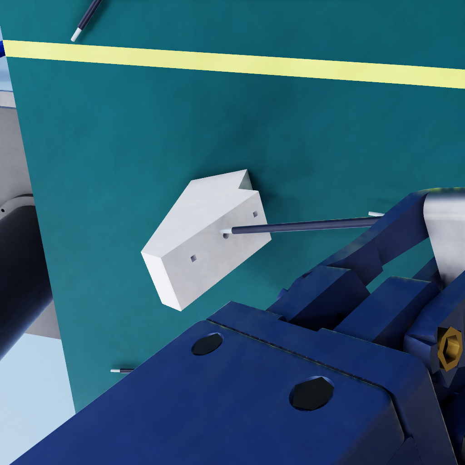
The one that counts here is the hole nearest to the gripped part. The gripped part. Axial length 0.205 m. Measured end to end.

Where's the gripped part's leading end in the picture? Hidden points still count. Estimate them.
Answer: x=221, y=231
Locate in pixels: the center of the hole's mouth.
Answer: x=226, y=234
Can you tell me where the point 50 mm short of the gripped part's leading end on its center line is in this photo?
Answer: x=293, y=226
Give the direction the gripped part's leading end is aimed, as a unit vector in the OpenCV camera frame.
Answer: [-0.70, 0.04, 0.72]
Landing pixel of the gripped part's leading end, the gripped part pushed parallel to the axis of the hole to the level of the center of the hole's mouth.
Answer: x=218, y=230
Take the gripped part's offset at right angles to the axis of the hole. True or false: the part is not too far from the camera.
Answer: True
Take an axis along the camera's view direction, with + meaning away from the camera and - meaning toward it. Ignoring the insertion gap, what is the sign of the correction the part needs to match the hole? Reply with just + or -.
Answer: +
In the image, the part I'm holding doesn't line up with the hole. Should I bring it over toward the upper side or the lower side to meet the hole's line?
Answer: lower
